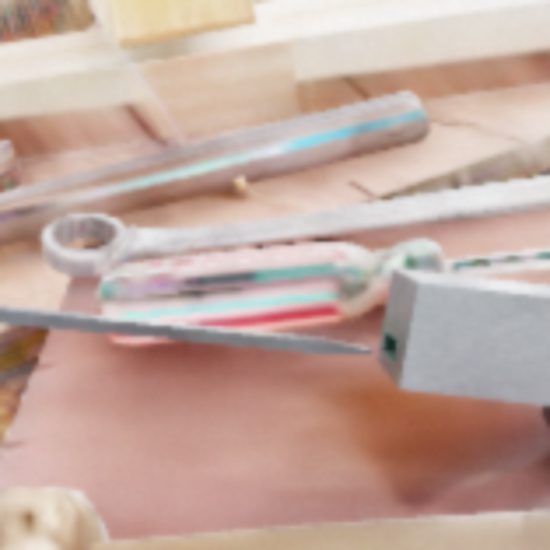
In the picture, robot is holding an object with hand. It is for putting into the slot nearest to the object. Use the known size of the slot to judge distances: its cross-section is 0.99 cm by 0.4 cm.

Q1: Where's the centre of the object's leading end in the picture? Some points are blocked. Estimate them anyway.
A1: [367, 349]

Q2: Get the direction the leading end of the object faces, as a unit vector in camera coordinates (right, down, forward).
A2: [1.00, 0.10, 0.00]

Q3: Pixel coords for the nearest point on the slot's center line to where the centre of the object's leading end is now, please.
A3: [369, 343]

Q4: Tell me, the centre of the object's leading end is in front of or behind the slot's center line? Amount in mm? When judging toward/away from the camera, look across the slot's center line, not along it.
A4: Hard to tell from this view: somewhere between 2.0 mm in front and 10.0 mm behind. A closer look or another angle would help.

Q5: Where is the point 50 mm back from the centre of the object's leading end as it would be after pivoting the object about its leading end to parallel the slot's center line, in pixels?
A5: [125, 323]

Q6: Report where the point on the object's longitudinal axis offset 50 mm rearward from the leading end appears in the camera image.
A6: [125, 326]

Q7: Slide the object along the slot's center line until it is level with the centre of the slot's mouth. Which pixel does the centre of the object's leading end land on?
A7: [388, 352]

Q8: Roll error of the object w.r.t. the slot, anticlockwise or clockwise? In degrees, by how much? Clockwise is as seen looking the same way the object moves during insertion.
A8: Hard to tell from this view: probably between 20° clockwise and 19° anticlockwise. A closer look or another angle would help.

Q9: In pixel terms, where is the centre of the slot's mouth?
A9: [390, 345]

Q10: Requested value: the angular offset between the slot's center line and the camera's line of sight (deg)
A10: 75°

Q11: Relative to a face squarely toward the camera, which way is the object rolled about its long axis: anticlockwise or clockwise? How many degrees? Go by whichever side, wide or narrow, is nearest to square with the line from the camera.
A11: Unclear from this view: somewhere between 23° clockwise and 16° anticlockwise. A closer look or another angle would help.
